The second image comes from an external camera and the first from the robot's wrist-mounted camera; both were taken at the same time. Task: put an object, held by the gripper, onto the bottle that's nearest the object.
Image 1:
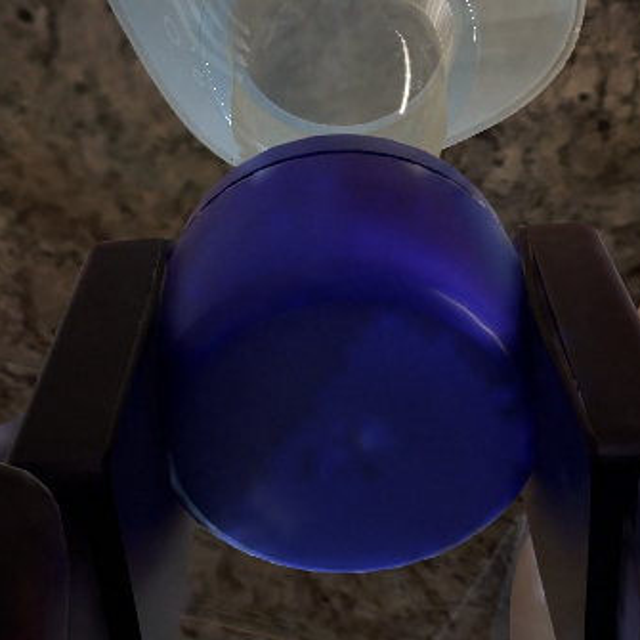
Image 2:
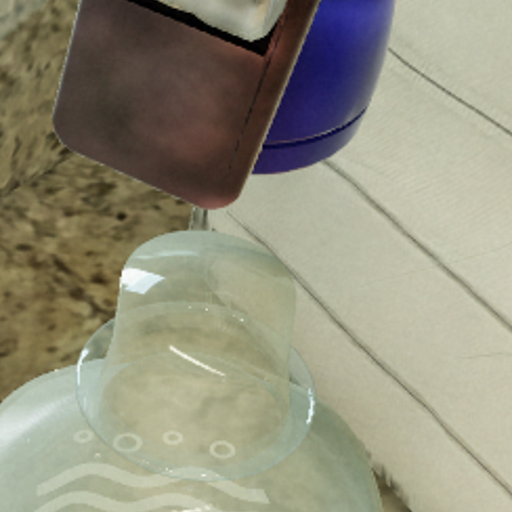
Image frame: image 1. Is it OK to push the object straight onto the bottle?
Yes. It's lined up and straight, so push it straight on.
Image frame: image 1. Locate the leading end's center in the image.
(344, 278)
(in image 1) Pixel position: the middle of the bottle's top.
(340, 124)
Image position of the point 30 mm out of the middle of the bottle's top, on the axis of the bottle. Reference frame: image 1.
(339, 285)
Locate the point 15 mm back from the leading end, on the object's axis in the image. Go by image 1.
(347, 388)
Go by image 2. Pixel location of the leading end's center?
(236, 102)
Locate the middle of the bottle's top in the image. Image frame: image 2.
(207, 286)
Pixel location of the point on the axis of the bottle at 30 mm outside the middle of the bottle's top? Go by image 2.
(234, 97)
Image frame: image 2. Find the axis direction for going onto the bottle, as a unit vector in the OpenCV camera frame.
[0.00, 0.76, 0.65]
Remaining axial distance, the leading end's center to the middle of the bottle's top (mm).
29.7 mm
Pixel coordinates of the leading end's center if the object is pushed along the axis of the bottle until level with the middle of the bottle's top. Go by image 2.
(210, 289)
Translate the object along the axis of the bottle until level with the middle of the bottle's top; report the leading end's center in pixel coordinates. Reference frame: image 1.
(343, 120)
